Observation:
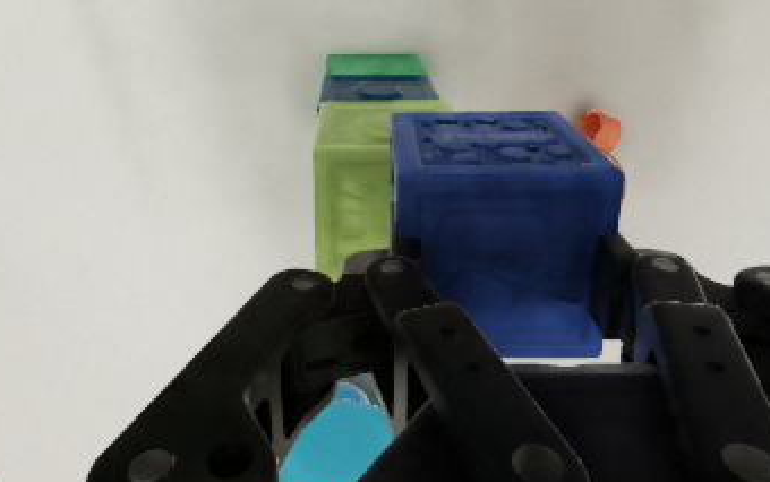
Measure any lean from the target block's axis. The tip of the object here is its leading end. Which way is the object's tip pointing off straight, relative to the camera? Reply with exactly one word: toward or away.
away

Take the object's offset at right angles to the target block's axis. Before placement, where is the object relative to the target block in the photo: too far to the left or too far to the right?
It's too far to the right.

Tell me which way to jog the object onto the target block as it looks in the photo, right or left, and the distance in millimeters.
Left, 29 millimeters

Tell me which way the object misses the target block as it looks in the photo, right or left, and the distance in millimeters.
Right, 29 millimeters

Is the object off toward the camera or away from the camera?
toward the camera

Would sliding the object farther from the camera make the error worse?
No

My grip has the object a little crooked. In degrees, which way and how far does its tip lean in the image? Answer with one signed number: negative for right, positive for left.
-1.9°

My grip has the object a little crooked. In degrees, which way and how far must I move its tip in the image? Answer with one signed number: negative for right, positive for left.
1.9°
